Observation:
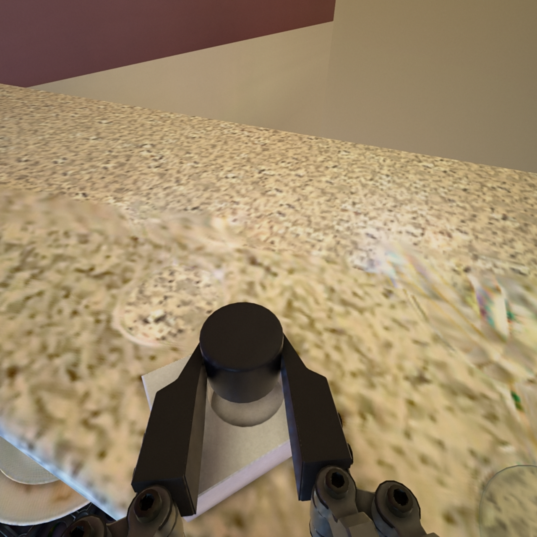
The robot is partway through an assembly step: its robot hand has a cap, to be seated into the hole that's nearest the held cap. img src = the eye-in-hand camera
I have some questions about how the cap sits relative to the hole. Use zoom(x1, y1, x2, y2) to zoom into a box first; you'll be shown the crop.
zoom(140, 300, 320, 480)
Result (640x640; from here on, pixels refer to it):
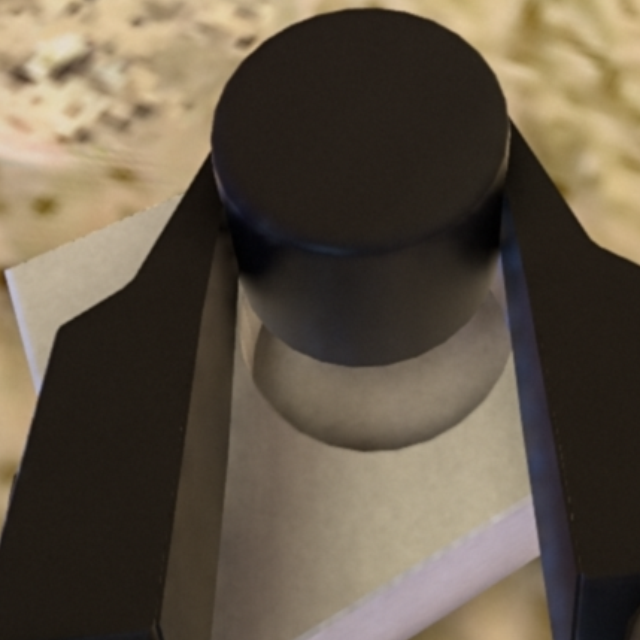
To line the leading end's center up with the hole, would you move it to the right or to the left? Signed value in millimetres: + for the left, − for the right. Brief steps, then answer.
Leading end at [369, 237], hole at [379, 304]
Gap along the axis ≈ 17.0 mm
Pushed straight in, it lands at [375, 305]
Its miss has a component of 3.9 px to the left
Scale that way ≈ 7.82 px/mm
Offset = 3.9 / 7.82 = 0.5 mm
Answer: -0.5
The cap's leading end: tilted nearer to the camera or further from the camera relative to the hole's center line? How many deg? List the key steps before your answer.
Leading end at [369, 237]
20 mm back along its center line: [362, 135]
If it were straight, that would be at [361, 138]
The difference has a component of 2.8 px further from the camera
At about 7.98 px/mm, that's 2.8 / 7.98 = 0.4 mm
Its top leans asin(0.4 / 20) = 1° that way, so its leading end points nearer to the camera
Answer: 1 deg nearer
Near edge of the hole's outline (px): [391, 451]
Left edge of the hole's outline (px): [238, 321]
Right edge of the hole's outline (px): [516, 288]
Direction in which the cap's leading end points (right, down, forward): [-0.01, 0.75, 0.66]
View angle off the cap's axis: 31 deg
